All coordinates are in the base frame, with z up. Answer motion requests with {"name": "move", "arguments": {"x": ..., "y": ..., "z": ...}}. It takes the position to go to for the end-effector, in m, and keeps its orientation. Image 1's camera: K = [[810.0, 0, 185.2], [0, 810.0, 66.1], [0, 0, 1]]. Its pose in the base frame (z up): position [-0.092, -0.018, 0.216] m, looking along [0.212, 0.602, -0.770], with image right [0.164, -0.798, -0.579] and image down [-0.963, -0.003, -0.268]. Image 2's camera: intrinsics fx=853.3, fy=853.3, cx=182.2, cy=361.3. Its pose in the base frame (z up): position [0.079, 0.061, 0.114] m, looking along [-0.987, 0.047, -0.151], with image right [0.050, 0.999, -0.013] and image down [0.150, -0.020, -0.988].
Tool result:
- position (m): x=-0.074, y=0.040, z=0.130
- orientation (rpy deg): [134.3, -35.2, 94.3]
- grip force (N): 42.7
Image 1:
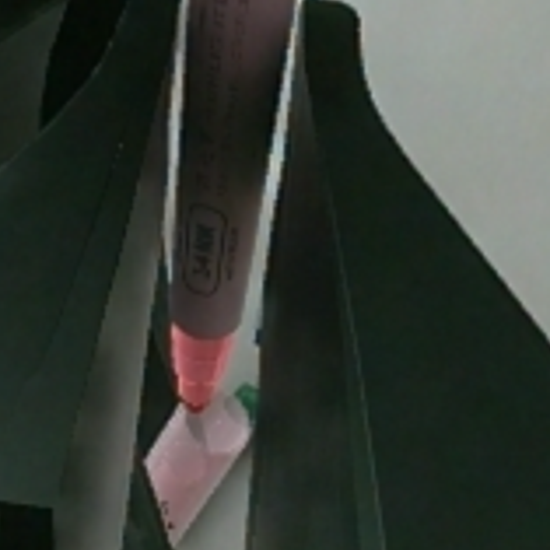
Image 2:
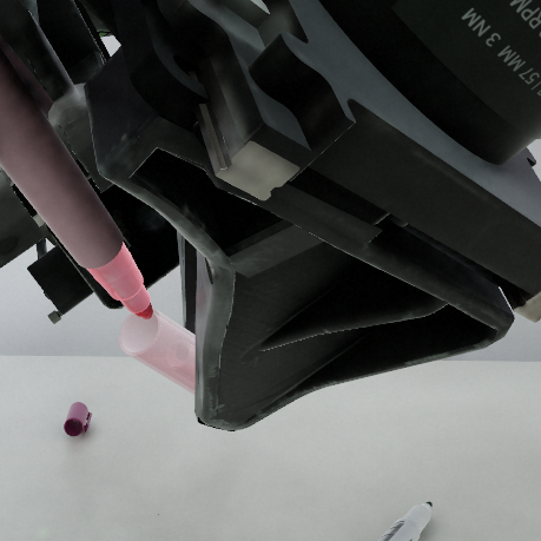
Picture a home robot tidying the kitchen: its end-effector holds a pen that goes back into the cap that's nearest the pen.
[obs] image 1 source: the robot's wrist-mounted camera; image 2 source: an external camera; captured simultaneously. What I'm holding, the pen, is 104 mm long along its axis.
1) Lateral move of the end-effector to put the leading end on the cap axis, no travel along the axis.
{"name": "move", "arguments": {"x": -0.074, "y": 0.037, "z": 0.127}}
